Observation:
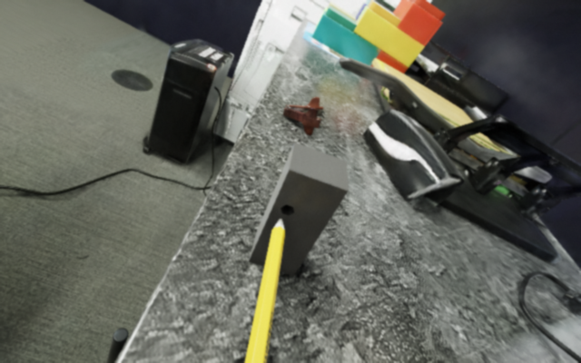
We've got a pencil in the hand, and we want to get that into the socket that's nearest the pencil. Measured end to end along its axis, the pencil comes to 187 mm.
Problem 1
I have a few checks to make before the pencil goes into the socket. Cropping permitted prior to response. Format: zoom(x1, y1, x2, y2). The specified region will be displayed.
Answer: zoom(220, 180, 320, 280)
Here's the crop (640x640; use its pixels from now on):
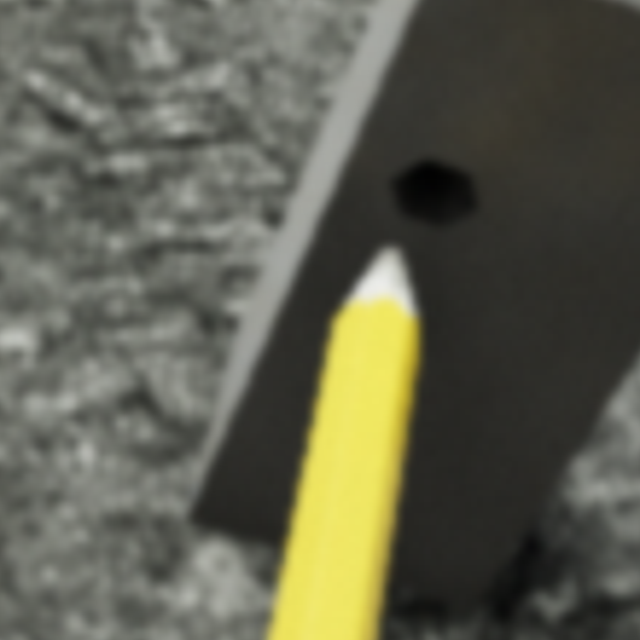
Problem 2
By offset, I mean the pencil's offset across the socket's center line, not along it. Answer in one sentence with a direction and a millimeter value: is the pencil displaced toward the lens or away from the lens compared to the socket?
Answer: It is displaced 3.7 mm away from the lens.
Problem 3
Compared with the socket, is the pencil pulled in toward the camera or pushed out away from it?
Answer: Pushed out
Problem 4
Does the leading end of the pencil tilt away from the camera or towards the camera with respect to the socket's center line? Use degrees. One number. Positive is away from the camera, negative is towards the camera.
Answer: +5.4
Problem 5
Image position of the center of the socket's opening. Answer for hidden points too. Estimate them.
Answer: [434, 194]
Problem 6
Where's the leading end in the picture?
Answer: [391, 252]
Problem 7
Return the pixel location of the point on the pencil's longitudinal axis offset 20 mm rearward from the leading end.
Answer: [364, 403]
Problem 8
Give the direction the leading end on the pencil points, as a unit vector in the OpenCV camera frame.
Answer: [0.08, -0.52, 0.85]
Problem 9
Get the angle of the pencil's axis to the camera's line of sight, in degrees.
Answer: 39.3
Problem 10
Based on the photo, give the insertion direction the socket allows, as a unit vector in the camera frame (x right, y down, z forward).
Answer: [0.11, -0.59, 0.80]
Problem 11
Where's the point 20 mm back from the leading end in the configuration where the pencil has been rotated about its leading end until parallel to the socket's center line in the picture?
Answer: [359, 418]
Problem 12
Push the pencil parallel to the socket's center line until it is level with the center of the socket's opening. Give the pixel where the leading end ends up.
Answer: [398, 217]
